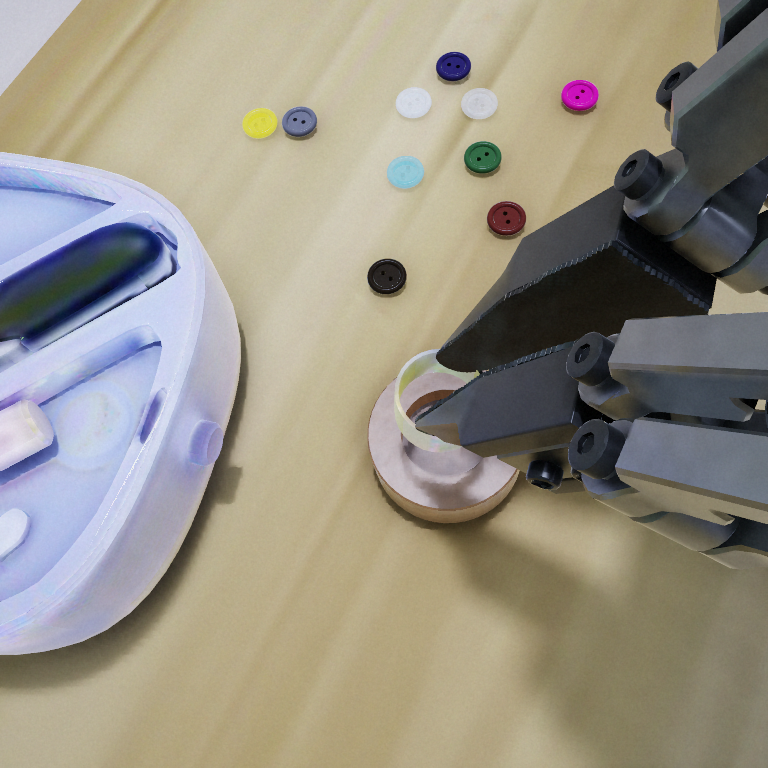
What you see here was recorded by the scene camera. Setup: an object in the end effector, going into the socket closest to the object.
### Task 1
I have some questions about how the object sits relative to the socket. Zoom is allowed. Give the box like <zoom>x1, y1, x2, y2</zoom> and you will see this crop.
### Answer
<zoom>340, 340, 530, 530</zoom>
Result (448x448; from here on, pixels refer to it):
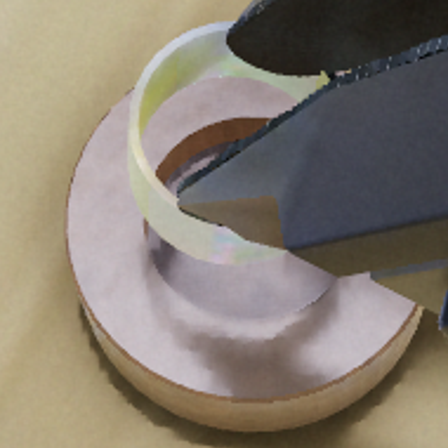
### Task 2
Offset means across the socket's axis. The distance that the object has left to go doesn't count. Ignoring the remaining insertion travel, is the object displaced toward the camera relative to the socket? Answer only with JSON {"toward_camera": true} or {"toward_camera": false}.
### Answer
{"toward_camera": true}
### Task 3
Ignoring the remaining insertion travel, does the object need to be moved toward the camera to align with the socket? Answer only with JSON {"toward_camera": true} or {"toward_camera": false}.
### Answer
{"toward_camera": false}
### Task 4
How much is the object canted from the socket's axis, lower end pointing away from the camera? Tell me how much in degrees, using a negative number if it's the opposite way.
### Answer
0.5
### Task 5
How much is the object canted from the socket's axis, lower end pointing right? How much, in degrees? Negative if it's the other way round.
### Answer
-4.8
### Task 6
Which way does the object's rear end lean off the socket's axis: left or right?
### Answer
Right
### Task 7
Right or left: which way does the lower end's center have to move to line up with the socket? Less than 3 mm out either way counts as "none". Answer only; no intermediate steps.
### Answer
none
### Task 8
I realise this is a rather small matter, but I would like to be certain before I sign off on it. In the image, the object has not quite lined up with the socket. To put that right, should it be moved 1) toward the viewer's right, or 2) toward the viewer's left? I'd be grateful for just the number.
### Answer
1
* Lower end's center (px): (233, 164)
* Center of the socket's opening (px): (249, 216)
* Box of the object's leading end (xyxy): [128, 68, 337, 265]
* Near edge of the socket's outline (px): (257, 320)
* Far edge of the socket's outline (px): (243, 116)
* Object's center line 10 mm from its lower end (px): (239, 125)
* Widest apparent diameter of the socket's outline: 215 px
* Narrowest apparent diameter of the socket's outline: 202 px
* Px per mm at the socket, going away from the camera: 9.2
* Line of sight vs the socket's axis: 18.6°
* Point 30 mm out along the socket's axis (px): (243, 107)
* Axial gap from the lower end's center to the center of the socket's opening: 18.8 mm
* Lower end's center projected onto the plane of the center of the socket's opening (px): (238, 227)
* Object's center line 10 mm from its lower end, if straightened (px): (230, 125)
